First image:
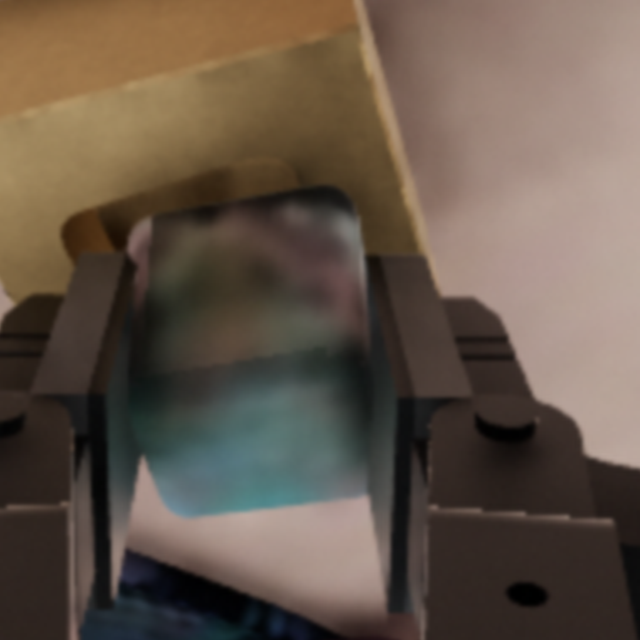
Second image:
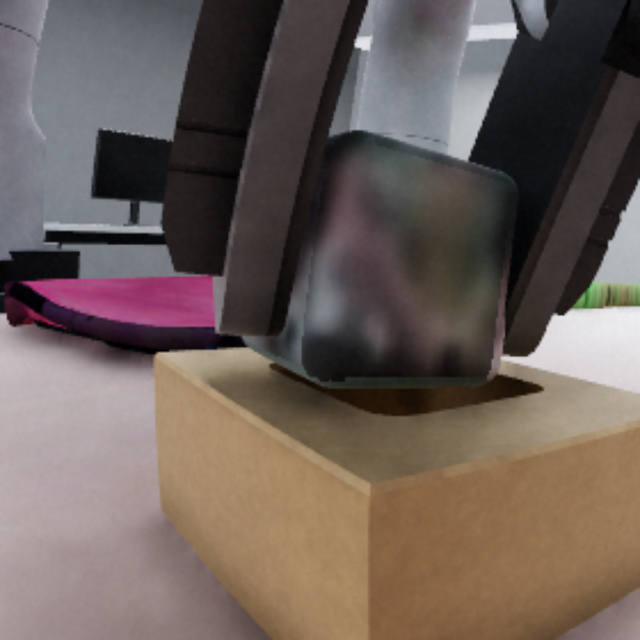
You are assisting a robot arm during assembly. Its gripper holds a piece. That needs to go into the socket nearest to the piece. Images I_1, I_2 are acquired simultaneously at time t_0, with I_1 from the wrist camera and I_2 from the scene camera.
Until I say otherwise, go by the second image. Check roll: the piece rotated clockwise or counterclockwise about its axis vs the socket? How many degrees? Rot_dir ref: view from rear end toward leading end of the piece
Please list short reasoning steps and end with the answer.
Across its leading end, its midline runs from [267, 367] to [444, 371]
Matched to the socket, that would run from [271, 369] to [439, 370]
So it's rolled about 5° clockwise
So: 5 deg clockwise
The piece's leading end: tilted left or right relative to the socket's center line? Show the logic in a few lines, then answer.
Leading end at [363, 370]
20 mm back along its center line: [385, 202]
If it were straight, that would be at [376, 200]
The difference has a component of 9.0 px right
At about 8.46 px/mm, that's 9.0 / 8.46 = 1.1 mm
Its rear end leans asin(1.1 / 20) = 3° that way, so its leading end points left
So: Left
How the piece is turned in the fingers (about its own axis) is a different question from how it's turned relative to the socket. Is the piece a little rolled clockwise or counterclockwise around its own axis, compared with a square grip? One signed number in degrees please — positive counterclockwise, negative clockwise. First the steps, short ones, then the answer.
Across its leading end, its midline runs from [267, 367] to [444, 371]
Square in the fingers, that would run from [262, 363] to [454, 375]
So it's rolled about 11° counterclockwise
So: +11
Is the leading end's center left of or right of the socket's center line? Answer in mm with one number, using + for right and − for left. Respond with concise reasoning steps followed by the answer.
Leading end at [363, 370], socket at [404, 376]
Gap along the axis ≈ 1.2 mm
Pushed straight in, it lands at [362, 380]
Its miss has a component of 41.7 px left
Scale that way ≈ 8.11 px/mm
Offset = 41.7 / 8.11 = 5.1 mm
So: -5.1
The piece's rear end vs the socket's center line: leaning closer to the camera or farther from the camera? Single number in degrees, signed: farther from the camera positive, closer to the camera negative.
+3
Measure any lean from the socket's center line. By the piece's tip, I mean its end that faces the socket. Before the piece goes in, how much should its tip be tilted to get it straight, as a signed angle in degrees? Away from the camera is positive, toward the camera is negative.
+3°
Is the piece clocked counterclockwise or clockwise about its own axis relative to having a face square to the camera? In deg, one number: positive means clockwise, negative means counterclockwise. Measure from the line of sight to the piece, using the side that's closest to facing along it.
-30
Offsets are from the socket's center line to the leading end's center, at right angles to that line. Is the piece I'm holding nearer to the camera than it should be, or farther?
It's nearer than it should be.
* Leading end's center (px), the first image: [256, 267]
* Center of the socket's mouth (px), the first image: [203, 270]
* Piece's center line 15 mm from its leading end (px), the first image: [255, 368]
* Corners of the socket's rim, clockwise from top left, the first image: [43, 211], [286, 149], [349, 324], [132, 374]
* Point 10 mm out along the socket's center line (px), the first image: [206, 334]
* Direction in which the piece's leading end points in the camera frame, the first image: [0.01, -0.71, 0.71]
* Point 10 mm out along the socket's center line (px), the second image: [410, 297]
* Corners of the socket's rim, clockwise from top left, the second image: [253, 361], [417, 351], [566, 391], [383, 419]
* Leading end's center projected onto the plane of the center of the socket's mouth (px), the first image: [255, 259]
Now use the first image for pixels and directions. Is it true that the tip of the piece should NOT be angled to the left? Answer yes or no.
no
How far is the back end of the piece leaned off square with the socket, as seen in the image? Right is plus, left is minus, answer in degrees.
-4°
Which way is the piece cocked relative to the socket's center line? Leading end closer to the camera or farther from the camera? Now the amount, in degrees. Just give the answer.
1 deg closer
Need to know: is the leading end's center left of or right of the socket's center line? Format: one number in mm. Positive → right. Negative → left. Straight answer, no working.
+6.1
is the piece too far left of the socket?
no
